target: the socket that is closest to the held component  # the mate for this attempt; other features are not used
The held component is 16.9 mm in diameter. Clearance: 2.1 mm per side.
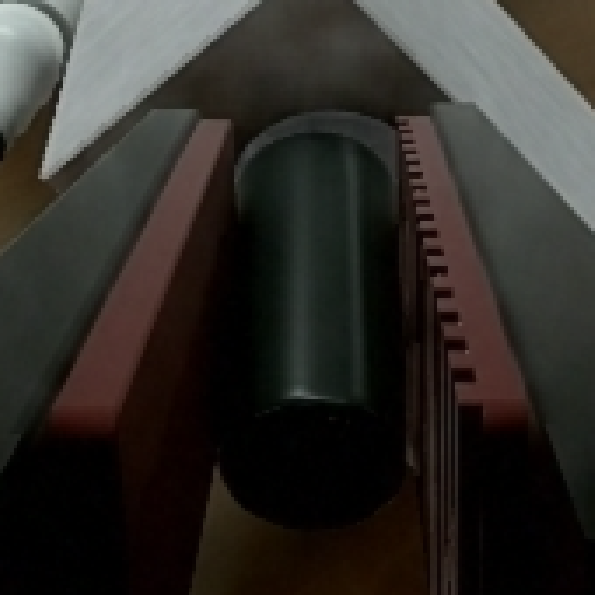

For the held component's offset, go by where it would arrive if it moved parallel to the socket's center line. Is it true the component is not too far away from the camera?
Yes
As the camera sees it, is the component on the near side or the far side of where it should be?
the near side
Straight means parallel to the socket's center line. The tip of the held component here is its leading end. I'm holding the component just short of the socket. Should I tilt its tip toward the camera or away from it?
Toward the camera.
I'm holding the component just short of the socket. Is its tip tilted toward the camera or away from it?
Away from the camera.
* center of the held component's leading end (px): [316, 200]
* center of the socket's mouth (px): [330, 195]
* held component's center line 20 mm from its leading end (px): [314, 327]
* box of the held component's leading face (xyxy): [232, 129, 399, 266]
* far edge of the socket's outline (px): [331, 273]
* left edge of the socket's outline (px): [229, 197]
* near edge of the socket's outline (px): [329, 110]
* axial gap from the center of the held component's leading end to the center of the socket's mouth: 4.0 mm
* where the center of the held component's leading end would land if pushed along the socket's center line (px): [316, 177]
